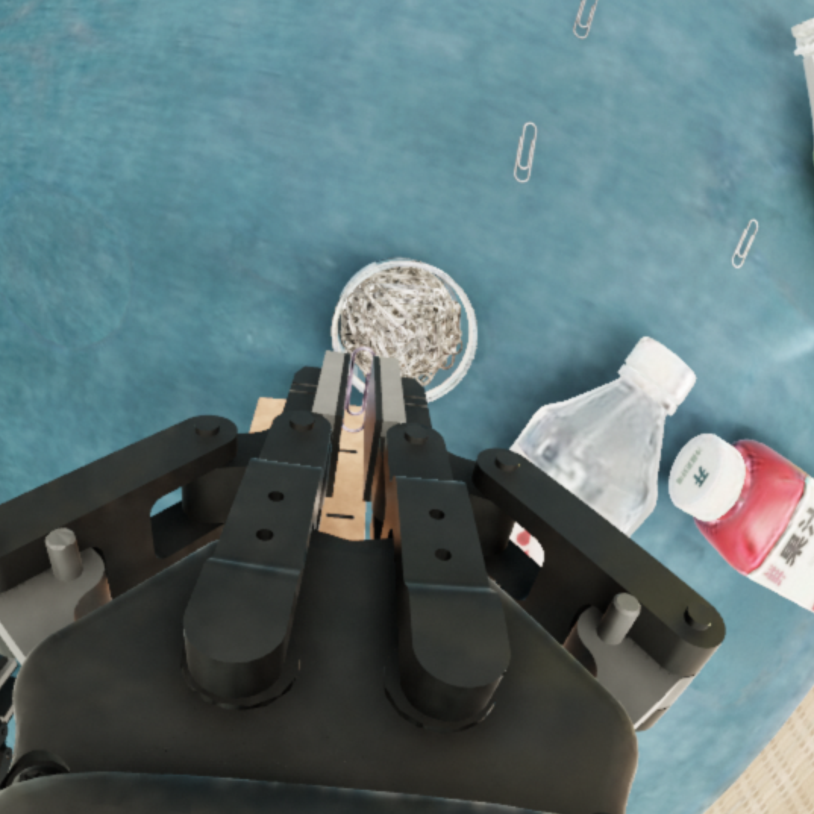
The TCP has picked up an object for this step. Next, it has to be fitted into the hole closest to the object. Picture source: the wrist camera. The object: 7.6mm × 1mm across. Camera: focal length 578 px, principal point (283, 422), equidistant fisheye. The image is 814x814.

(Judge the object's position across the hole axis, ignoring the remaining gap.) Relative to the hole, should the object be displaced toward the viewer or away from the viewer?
Toward the viewer
